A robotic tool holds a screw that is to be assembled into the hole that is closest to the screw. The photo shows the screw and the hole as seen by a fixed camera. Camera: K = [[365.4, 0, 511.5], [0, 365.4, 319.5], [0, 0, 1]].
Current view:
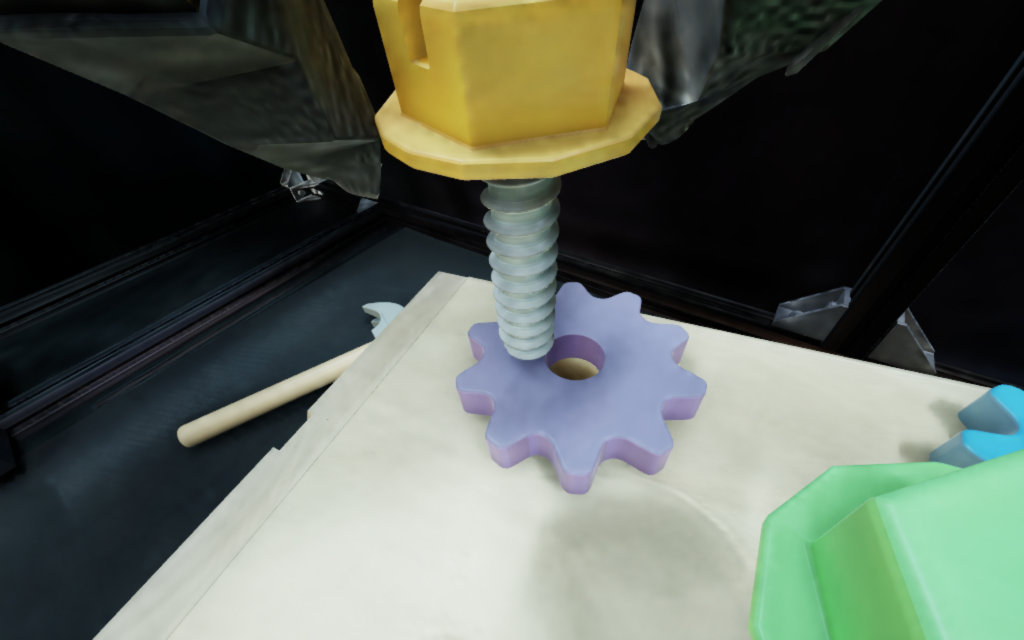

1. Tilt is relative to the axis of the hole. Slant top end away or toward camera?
away

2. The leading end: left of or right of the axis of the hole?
left

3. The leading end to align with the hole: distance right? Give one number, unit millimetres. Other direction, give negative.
10.0

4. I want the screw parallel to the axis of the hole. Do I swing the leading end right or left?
right

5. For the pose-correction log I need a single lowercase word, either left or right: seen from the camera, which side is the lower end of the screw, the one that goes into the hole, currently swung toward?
left

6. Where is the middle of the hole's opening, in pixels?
(574, 355)

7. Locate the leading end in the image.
(528, 341)

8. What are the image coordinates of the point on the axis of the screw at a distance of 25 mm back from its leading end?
(525, 252)

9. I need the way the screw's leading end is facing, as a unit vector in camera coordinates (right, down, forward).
[0.06, 0.65, 0.76]

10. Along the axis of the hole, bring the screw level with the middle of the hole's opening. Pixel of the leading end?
(529, 353)
